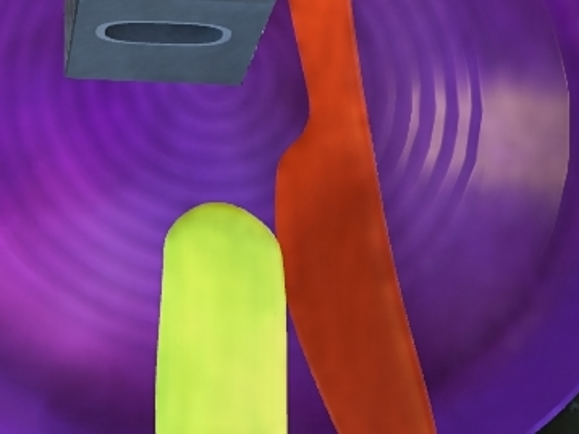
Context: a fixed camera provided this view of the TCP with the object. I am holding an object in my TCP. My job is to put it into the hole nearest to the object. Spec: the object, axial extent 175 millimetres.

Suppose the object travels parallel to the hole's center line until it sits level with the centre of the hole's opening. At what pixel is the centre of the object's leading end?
[204, 44]
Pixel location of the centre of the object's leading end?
[219, 203]
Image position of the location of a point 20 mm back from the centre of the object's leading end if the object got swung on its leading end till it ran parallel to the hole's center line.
[230, 322]
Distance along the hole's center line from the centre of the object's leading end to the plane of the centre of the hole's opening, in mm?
31.5 mm
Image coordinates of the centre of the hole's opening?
[163, 33]
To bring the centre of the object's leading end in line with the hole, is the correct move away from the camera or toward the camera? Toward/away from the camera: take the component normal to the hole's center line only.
Toward
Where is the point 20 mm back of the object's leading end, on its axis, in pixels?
[223, 322]
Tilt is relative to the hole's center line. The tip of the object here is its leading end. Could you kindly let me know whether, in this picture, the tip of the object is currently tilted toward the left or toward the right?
The tip is tilted toward the right.
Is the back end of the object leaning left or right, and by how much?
Left, 3°
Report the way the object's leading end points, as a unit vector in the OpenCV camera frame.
[0.04, -0.82, 0.58]
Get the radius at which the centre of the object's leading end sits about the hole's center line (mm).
8.3
